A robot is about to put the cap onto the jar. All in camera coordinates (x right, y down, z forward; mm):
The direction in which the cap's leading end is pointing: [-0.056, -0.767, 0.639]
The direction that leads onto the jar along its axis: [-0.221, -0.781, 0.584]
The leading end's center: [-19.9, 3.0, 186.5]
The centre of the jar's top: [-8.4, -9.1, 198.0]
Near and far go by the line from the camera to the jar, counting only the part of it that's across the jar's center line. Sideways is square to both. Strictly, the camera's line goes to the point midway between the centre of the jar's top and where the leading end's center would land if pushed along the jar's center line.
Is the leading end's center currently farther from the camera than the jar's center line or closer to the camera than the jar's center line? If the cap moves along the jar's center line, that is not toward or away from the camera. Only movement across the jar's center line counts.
closer
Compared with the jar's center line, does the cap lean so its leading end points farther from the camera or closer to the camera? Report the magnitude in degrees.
farther, 4°
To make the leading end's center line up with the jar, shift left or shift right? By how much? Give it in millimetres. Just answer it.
right, 14.7 mm
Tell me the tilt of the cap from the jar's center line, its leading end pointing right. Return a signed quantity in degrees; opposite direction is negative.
9
